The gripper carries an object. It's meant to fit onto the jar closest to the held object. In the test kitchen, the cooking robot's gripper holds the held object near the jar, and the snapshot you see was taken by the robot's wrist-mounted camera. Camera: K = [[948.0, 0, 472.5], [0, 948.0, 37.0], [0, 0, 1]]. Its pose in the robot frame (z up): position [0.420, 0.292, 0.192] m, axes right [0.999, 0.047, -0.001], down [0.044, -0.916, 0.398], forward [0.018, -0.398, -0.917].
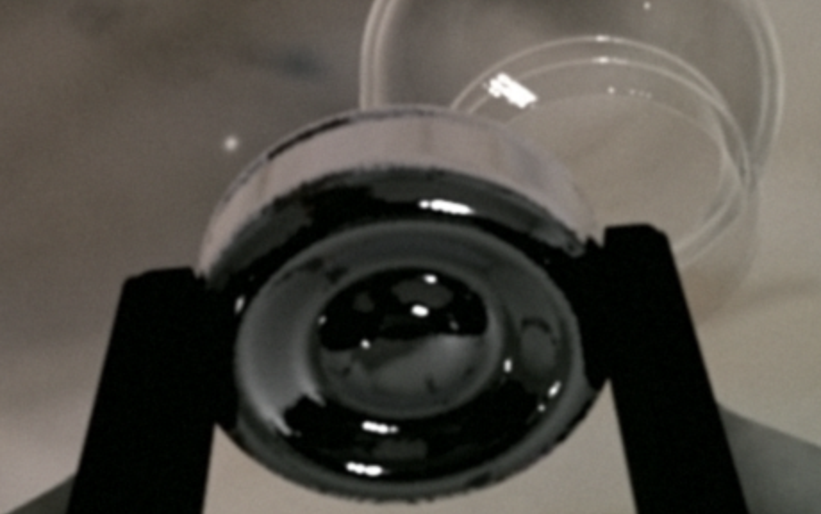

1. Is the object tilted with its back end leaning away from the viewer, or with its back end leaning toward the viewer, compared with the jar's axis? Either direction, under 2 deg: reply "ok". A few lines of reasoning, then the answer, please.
Leading end at (405, 280)
10 mm back along its center line: (406, 333)
If it were straight, that would be at (400, 332)
The difference has a component of 1.0 px away from the viewer
At about 6.55 px/mm, that's 1.0 / 6.55 = 0.2 mm
Its back end leans asin(0.2 / 10) = 1° that way, so its leading end points toward the viewer
So: ok

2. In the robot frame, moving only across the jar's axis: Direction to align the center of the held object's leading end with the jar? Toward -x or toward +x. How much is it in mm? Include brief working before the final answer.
Move to the right ≈ 26.1 mm, along [1.00, 0.10, 0.00]
Move away from the viewer ≈ 1.2 mm, along [0.10, -1.00, 0.00]
x: 26.1 × 1.0 + 1.2 × 0.1 = 26.2 mm
So: +x, 26.2 mm

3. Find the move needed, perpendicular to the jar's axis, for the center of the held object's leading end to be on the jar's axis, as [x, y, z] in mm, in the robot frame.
[26.1, 1.4, 0.0]

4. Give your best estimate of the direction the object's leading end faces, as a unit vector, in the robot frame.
[-0.08, 0.01, -1.00]

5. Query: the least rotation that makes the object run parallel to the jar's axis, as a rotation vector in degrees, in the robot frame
[0, -4, 0]

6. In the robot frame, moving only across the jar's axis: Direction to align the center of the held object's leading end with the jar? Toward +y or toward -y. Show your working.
Move to the right ≈ 26.1 mm, along [1.00, 0.10, 0.00]
Move away from the viewer ≈ 1.2 mm, along [0.10, -1.00, 0.00]
y: 26.1 × 0.1 + 1.2 × -1.0 = 1.4 mm
So: +y

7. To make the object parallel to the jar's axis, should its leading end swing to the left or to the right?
Right

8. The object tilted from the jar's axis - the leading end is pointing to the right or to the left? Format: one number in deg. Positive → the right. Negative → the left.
-4
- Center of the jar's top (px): (596, 233)
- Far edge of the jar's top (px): (596, 366)
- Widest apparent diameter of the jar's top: 338 px
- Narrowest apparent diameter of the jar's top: 278 px
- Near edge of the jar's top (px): (595, 81)
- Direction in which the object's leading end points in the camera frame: [-0.08, -0.41, 0.91]
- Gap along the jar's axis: 10.1 mm
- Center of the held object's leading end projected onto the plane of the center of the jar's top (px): (410, 235)
